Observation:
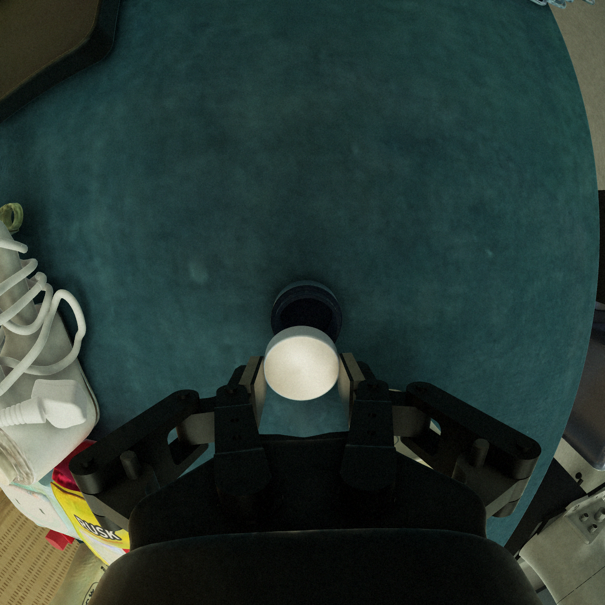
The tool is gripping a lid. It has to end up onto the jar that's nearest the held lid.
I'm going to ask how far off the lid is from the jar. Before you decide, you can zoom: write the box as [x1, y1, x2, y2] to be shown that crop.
[160, 220, 380, 440]
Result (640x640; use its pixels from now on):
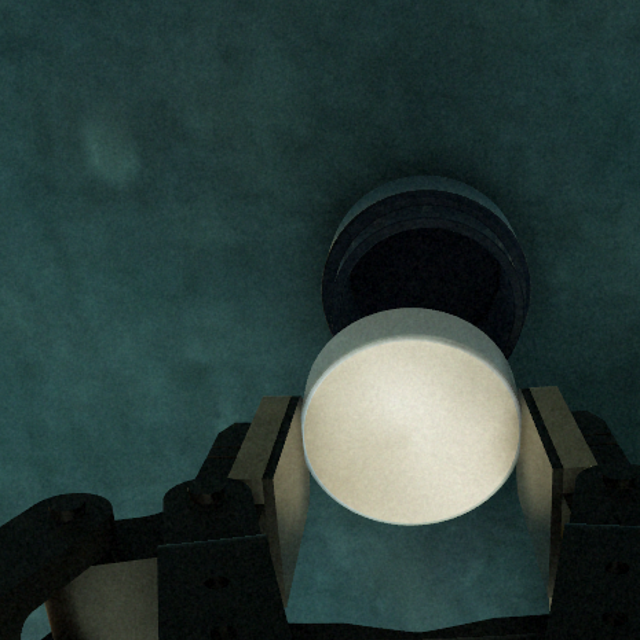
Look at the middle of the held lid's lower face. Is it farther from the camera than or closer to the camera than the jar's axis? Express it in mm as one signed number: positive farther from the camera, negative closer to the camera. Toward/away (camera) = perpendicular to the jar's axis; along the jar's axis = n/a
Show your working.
Leading end at (410, 404), jar at (427, 312)
Gap along the axis ≈ 2.5 mm
Pushed straight on, it lands at (410, 398)
Its miss has a component of 86.0 px farther from the camera
Scale that way ≈ 4.93 px/mm
Offset = 86.0 / 4.93 = 17.4 mm
Answer: +17.4
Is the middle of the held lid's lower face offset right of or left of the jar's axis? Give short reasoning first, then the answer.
Leading end at (410, 404), jar at (427, 312)
Gap along the axis ≈ 2.5 mm
Pushed straight on, it lands at (410, 398)
Its miss has a component of 19.6 px left
Scale that way ≈ 5.33 px/mm
Offset = 19.6 / 5.33 = 3.7 mm
Answer: left
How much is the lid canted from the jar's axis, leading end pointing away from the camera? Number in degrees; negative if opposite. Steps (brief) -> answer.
Leading end at (410, 404)
10 mm back along its center line: (411, 431)
If it were straight, that would be at (410, 427)
The difference has a component of 4.2 px farther from the camera
At about 4.98 px/mm, that's 4.2 / 4.98 = 0.8 mm
Its back end leans asin(0.8 / 10) = 5° that way, so its leading end points closer to the camera
Answer: -5
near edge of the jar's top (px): (425, 216)
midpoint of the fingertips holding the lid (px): (412, 454)
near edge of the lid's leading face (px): (407, 307)
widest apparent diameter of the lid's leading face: 211 px
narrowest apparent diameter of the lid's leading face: 182 px
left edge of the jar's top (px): (329, 315)
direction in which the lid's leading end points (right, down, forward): [-0.02, -0.32, 0.95]
